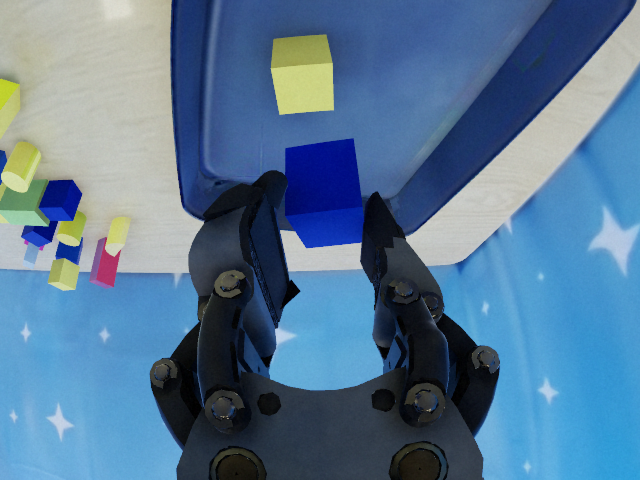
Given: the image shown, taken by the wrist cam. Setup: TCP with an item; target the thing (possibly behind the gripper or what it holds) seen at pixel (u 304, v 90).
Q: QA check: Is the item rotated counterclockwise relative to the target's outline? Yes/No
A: Yes
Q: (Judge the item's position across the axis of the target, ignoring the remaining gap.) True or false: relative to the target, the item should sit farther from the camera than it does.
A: False
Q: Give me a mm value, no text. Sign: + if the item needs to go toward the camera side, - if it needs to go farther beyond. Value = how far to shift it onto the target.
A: 16.7
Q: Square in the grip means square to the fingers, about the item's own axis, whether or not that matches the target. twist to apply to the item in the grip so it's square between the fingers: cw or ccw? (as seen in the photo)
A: cw
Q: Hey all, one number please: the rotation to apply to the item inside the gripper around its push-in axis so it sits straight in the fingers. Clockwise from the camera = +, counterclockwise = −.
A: 7.2°
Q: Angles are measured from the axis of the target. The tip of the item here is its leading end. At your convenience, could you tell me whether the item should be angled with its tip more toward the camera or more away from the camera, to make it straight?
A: Away
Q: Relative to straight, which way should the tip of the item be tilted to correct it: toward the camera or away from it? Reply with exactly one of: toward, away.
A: away
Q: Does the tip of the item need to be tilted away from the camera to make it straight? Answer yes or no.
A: yes
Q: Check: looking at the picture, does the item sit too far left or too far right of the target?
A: Too far right
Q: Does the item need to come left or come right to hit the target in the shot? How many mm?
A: Left, 7.3 mm
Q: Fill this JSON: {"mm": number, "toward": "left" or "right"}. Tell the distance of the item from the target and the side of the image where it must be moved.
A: {"mm": 7.3, "toward": "left"}
